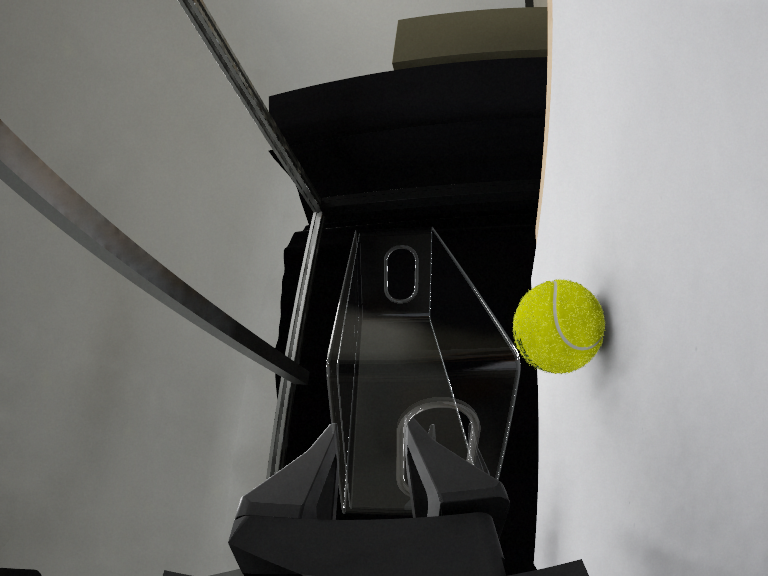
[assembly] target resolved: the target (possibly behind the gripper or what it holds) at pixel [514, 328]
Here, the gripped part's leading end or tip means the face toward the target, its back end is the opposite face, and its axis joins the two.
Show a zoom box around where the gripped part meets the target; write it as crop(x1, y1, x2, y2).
crop(240, 156, 660, 576)
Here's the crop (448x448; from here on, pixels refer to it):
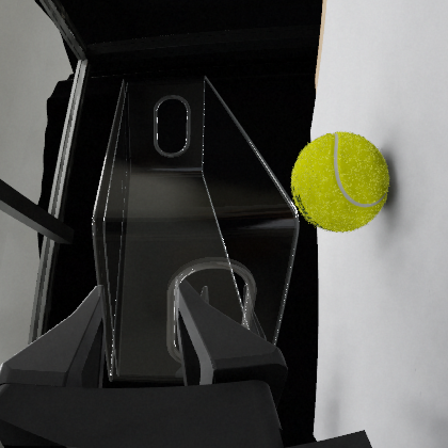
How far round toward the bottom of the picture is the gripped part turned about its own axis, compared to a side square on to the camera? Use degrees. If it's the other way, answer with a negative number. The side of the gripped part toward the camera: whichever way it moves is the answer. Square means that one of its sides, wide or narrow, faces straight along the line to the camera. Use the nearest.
26
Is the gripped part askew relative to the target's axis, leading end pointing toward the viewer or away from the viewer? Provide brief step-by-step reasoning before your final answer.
If it were straight, the gripped part would be seen about 95° from end-on
It's seen about 79° from end-on
Its back end leans 95 - 79 = 16° toward the viewer, so its leading end points away from the viewer
Final answer: Away
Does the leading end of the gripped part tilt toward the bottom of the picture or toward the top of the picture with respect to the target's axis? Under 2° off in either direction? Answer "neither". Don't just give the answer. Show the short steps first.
Leading end at [229, 184]
50 mm back along its center line: [153, 186]
If it were straight, that would be at [155, 185]
The difference has a component of 0.7 px toward the bottom of the picture
At about 1.5 px/mm, that's 0.7 / 1.5 = 0.5 mm
Its back end leans asin(0.5 / 50) = 1° that way, so its leading end points toward the top of the picture
Final answer: neither
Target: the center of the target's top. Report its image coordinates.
[292, 183]
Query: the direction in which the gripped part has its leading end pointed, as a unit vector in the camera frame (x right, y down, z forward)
[1.00, -0.02, 0.02]
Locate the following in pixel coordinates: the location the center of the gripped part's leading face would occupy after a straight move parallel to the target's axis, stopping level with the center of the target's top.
[293, 182]
